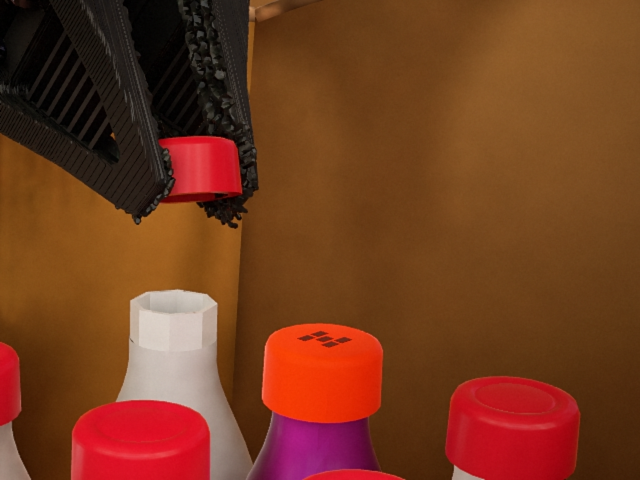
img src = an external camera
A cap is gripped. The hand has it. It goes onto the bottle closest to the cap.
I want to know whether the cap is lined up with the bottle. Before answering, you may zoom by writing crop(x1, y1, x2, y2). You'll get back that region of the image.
crop(10, 70, 330, 390)
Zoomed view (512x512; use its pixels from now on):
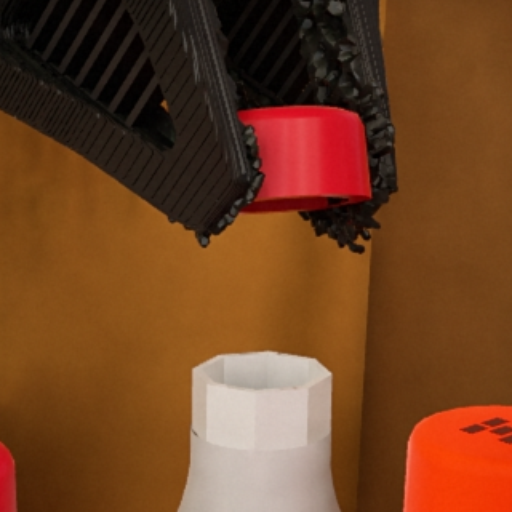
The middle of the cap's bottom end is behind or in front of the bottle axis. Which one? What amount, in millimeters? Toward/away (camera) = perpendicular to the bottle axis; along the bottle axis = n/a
In front, 5.5 mm
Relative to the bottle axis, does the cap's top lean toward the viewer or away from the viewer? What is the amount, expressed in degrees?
Away, 18°
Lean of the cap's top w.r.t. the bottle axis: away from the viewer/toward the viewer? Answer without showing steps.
Away
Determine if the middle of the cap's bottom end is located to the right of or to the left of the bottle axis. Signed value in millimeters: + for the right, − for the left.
3.1
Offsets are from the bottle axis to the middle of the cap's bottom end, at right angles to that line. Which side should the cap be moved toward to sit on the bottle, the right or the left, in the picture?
left
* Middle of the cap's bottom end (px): (284, 204)
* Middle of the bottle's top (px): (262, 371)
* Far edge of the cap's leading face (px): (286, 212)
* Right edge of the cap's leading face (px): (371, 198)
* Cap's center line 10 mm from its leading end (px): (279, 145)
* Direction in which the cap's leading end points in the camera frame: [0.08, 1.00, -0.05]
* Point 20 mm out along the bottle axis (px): (264, 260)
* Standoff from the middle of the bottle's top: 31.1 mm
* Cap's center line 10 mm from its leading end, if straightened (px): (285, 146)
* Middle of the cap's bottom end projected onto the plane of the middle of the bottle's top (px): (280, 381)
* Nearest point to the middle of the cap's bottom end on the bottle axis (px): (266, 197)
